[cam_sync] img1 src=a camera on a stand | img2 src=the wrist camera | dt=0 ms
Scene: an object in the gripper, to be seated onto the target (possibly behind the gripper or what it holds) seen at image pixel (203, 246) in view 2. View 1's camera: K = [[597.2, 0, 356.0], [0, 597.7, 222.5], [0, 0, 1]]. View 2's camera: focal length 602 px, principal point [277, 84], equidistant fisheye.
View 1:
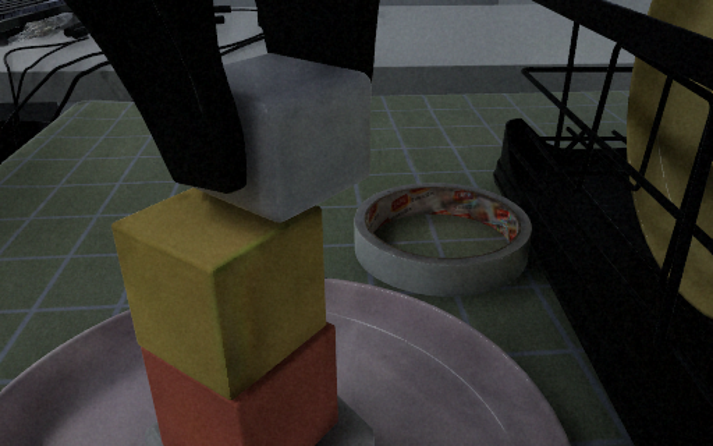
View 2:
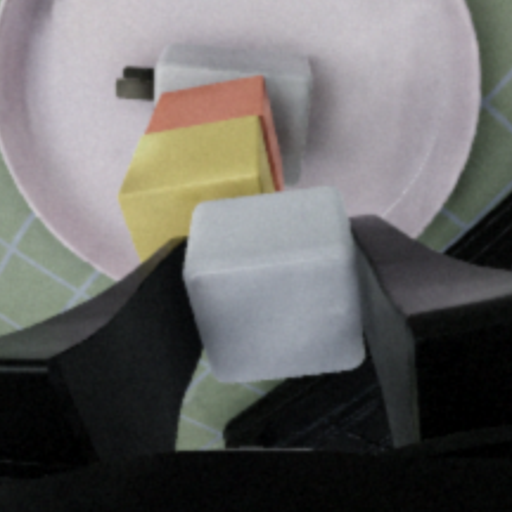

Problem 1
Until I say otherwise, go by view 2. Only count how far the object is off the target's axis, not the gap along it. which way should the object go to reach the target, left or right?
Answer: left
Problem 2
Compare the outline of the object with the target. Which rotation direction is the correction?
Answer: Counterclockwise
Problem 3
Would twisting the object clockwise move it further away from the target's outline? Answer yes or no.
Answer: Yes
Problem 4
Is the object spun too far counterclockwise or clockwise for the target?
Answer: Clockwise
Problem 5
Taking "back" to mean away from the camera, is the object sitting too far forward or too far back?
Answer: too far forward
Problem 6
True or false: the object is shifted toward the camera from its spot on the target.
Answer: True
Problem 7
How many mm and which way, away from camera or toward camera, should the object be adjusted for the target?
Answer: 1 mm away from the camera.
